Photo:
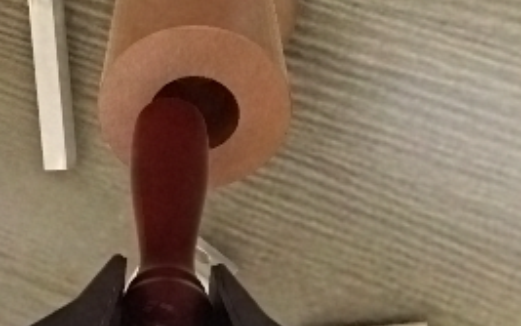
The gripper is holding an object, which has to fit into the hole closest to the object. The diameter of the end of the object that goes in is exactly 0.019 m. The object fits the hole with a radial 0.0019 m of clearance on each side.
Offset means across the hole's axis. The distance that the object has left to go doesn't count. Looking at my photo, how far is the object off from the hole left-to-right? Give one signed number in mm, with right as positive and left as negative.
-5.9 mm

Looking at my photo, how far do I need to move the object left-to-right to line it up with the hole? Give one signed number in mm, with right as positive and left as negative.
+5.9 mm

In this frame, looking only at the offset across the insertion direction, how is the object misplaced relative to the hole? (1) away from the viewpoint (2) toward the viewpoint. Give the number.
1
